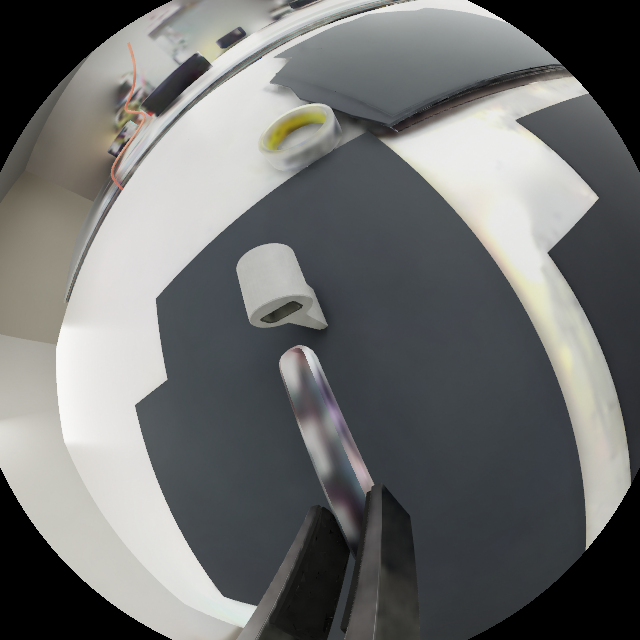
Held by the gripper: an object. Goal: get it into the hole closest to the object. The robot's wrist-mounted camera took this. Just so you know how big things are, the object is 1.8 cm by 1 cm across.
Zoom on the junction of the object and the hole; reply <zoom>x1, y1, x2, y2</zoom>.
<zoom>160, 220, 430, 490</zoom>
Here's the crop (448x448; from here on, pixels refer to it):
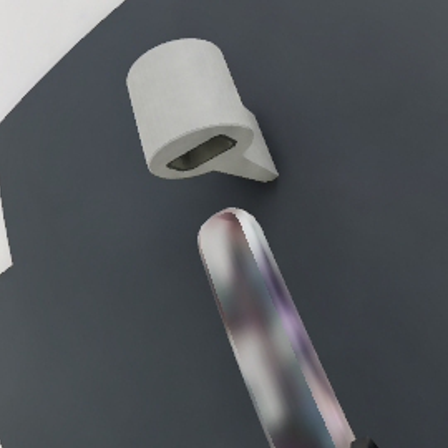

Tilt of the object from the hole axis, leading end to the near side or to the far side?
far side

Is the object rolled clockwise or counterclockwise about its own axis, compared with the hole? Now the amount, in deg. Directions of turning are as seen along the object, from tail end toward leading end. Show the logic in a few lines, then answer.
Across its leading end, its midline runs from [206, 228] to [237, 206]
Matched to the hole, that would run from [206, 228] to [237, 206]
So it's rolled about 0°
Final answer: 0°

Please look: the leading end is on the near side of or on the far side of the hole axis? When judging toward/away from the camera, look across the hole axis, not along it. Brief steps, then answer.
Leading end at [221, 217], hole at [202, 154]
Gap along the axis ≈ 24.3 mm
Pushed straight in, it lands at [197, 146]
Its miss has a component of 8.9 px to the near side
Scale that way ≈ 1.22 px/mm
Offset = 8.9 / 1.22 = 7.3 mm
Final answer: near side

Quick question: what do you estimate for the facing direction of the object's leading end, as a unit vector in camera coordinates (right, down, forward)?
[-0.35, -0.72, 0.59]
